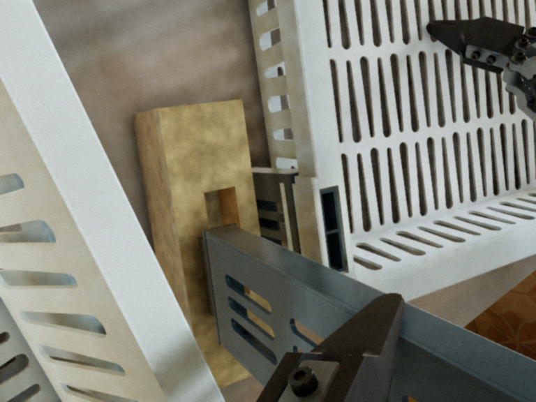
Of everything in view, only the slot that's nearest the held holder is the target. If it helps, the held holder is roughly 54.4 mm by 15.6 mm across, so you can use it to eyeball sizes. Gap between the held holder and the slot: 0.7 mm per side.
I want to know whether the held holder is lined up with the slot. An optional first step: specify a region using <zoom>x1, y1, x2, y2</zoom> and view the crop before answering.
<zoom>110, 82, 430, 402</zoom>
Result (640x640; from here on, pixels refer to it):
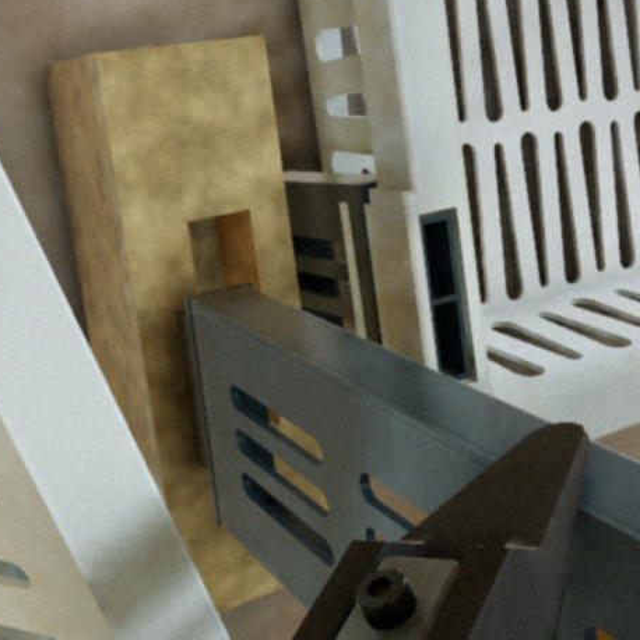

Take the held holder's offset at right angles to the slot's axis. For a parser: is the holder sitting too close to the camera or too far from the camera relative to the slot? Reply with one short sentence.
It is too close to the camera.

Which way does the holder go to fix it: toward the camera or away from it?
Away from the camera, 4.3 mm.

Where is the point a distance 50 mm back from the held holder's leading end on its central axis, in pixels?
(291, 445)

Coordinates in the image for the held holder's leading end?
(203, 382)

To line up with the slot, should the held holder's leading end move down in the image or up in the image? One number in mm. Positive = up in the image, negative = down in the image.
15.6

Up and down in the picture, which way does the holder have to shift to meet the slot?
Up

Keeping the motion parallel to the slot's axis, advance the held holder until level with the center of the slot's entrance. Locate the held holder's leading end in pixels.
(199, 381)

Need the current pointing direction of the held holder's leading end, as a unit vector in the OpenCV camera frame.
[-0.45, -0.14, 0.88]

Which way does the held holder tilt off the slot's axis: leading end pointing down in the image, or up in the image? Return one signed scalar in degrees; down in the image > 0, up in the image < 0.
-5.9

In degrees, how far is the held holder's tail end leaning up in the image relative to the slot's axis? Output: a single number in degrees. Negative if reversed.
-5.9

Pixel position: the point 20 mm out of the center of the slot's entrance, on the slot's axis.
(273, 336)

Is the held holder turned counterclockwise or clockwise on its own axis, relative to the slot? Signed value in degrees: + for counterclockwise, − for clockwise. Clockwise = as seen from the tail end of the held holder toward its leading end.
0.8

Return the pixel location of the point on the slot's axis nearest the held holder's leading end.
(238, 326)

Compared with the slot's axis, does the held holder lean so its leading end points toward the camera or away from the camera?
Away

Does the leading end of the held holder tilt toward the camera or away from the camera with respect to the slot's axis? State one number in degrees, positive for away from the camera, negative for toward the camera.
1.9

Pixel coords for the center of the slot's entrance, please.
(234, 325)
